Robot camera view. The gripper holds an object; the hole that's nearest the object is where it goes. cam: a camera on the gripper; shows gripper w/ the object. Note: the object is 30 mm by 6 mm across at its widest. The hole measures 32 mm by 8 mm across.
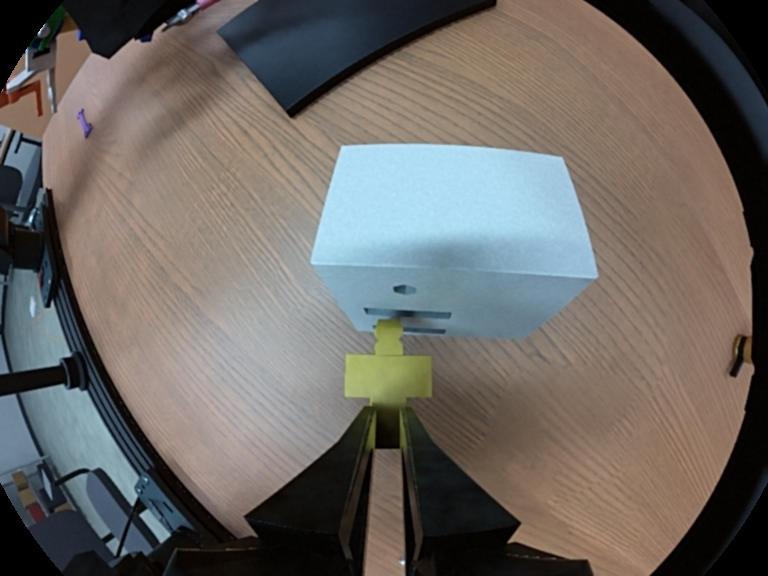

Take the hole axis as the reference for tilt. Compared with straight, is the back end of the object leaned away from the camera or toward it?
Away from the camera

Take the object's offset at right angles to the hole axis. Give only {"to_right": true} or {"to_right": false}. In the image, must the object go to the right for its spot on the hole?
{"to_right": true}

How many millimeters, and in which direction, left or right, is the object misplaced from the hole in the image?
6.7 mm, left

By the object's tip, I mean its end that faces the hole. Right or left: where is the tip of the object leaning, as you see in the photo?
left
